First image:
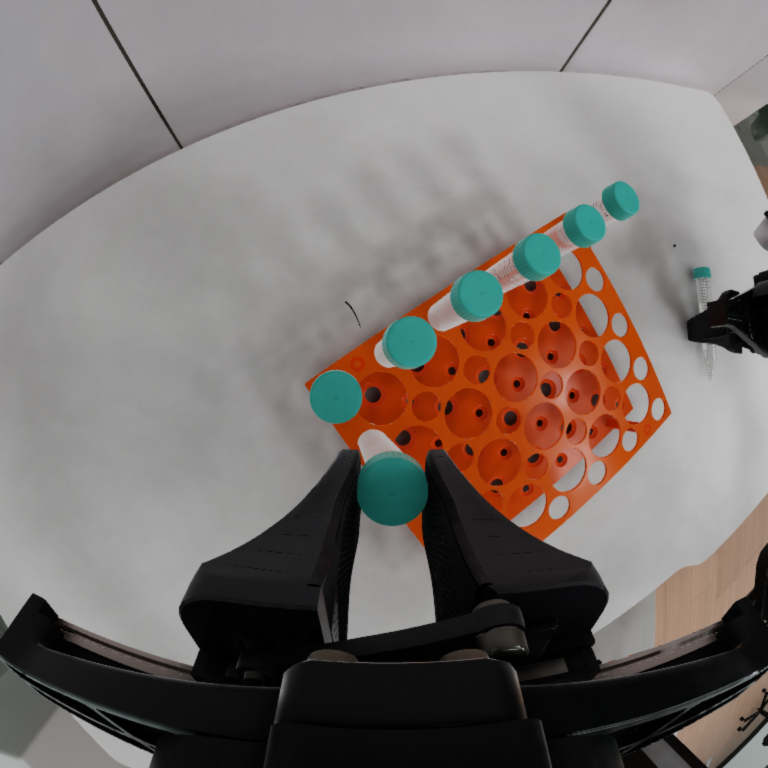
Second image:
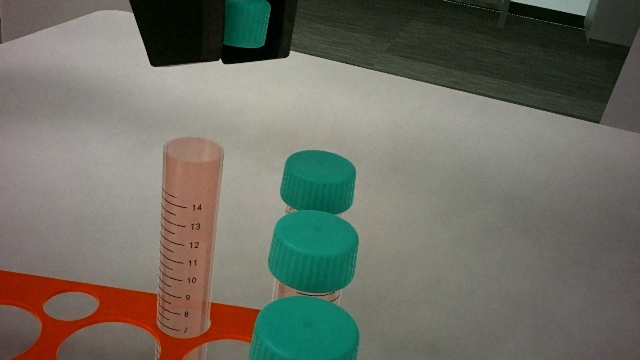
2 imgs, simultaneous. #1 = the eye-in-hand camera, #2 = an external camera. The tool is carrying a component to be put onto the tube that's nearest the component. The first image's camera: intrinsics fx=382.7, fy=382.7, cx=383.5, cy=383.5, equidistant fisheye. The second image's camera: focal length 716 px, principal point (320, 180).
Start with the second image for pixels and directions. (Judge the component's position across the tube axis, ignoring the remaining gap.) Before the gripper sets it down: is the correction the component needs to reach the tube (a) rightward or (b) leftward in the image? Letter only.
b
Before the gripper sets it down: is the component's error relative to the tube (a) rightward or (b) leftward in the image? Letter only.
a
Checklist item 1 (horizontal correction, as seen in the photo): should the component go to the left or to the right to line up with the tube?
Left
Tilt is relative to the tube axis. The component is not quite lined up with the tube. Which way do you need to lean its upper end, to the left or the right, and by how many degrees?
To the left, 7.3°
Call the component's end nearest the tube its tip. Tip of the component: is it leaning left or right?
Left.
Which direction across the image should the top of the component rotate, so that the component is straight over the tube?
Left
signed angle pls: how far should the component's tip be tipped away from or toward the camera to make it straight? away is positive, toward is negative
+2.6°
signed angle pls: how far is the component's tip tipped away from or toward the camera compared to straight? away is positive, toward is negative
-2.6°
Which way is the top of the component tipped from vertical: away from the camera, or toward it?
away
